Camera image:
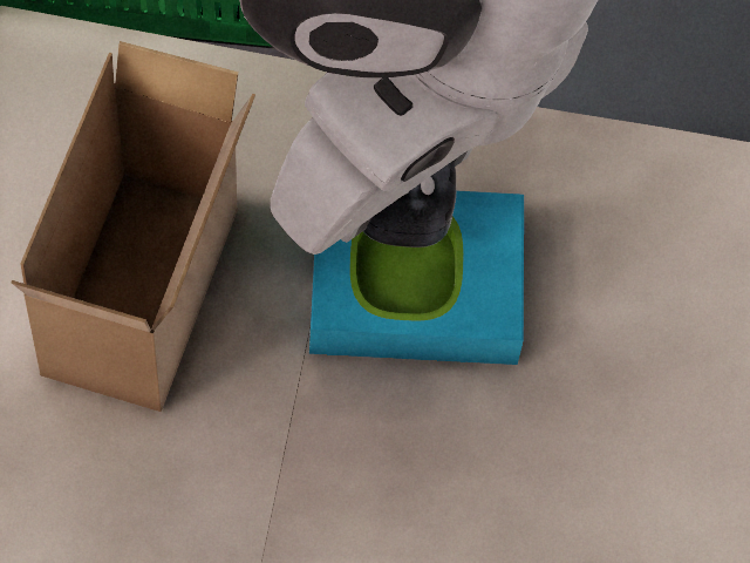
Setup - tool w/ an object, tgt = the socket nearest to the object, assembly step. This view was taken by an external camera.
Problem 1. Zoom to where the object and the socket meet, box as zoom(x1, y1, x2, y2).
zoom(270, 70, 560, 360)
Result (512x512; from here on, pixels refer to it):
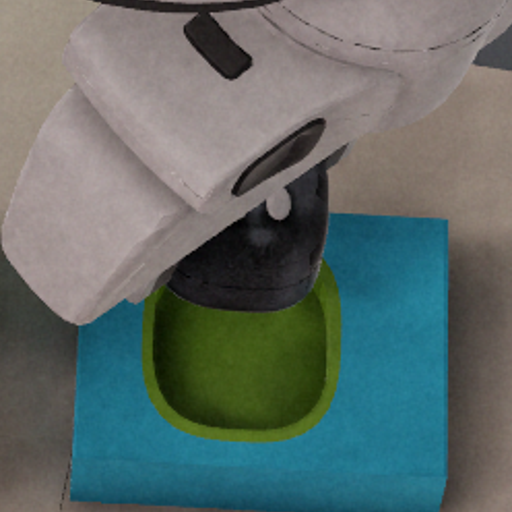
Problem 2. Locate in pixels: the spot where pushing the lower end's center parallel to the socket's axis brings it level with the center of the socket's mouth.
(230, 277)
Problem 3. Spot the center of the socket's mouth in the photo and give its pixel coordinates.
(241, 334)
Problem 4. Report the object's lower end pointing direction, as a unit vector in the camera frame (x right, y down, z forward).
[-0.11, 0.60, 0.79]
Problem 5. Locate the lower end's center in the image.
(235, 233)
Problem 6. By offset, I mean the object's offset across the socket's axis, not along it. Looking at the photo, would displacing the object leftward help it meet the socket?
No
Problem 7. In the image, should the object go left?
No
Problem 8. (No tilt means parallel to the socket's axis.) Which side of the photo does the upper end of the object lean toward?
The right.
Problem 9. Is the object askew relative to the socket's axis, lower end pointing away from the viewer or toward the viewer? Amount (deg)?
9.8° toward
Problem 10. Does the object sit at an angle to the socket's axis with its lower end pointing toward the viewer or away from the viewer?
toward
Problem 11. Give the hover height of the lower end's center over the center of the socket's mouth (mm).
29.0
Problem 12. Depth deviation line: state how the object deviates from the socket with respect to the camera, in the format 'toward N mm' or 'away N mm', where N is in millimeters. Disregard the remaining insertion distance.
away 20.3 mm
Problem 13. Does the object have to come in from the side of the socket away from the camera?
Yes
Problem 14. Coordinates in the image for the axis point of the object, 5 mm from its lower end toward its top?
(237, 223)
